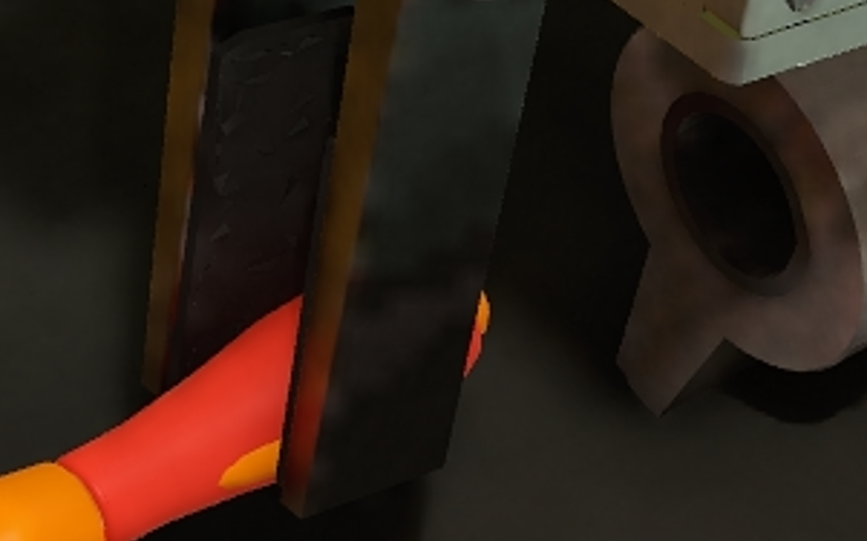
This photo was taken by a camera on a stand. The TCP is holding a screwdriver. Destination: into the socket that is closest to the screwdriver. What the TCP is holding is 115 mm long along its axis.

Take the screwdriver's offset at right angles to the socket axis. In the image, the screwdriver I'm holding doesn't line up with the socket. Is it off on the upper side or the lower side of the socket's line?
upper

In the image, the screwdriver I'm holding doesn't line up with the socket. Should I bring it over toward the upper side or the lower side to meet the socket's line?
lower
